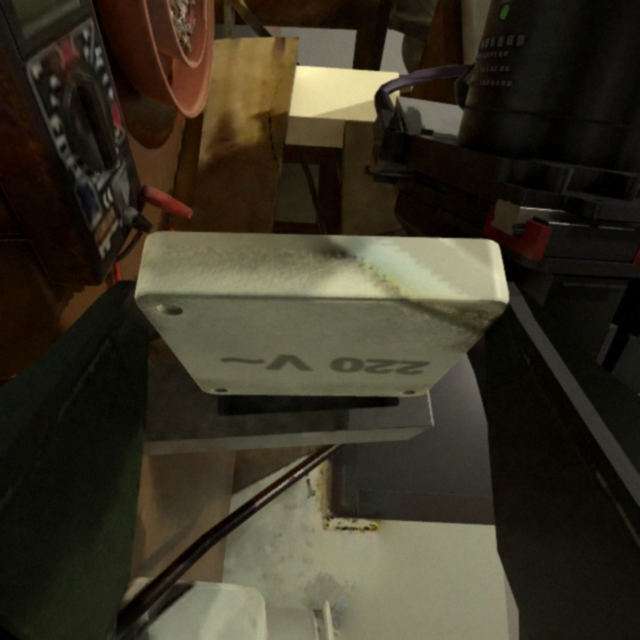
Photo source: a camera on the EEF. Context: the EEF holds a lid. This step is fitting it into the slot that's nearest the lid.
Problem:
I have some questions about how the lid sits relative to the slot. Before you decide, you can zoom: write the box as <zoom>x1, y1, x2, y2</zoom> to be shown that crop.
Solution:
<zoom>140, 180, 470, 510</zoom>
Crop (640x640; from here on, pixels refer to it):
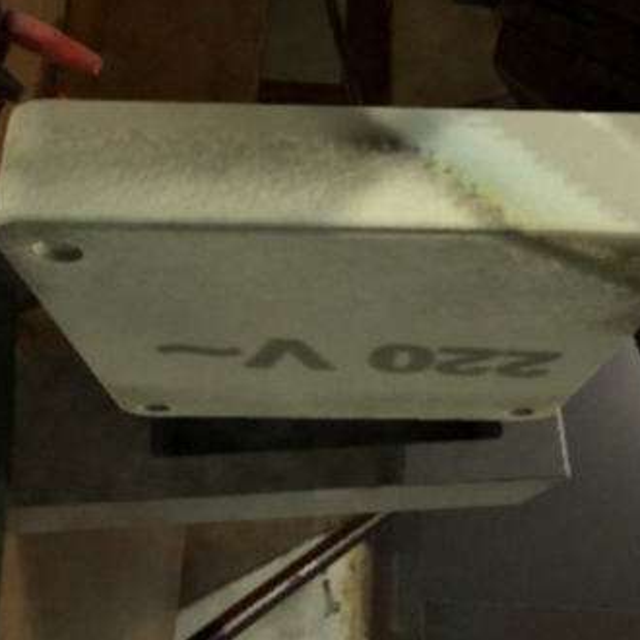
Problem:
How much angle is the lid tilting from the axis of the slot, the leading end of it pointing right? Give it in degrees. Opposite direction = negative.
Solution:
0
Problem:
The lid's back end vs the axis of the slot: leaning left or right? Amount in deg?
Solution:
0°
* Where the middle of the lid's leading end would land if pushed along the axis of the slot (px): (334, 424)
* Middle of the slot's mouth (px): (326, 410)
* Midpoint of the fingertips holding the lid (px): (350, 283)
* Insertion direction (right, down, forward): [-0.04, 0.36, 0.93]
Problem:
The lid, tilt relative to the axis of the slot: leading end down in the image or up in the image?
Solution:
Down
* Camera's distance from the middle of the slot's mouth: 20.9 cm
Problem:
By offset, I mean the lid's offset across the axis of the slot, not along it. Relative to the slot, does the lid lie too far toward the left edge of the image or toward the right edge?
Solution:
It lies too far toward the right edge.
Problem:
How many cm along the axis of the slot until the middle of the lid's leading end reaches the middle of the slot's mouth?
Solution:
Can't tell exactly when looking along the axis: probably 3.8 to 6 cm. A side view would settle it.
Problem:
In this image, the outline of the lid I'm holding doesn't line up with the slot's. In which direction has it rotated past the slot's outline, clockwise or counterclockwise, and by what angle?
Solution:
Clockwise, 4°.
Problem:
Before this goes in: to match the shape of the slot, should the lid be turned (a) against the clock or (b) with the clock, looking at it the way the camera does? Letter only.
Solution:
a
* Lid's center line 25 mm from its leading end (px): (343, 336)
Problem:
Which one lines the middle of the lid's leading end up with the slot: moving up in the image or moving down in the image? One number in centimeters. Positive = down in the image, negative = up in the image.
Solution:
-0.3
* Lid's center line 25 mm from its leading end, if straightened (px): (343, 343)
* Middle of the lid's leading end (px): (339, 380)
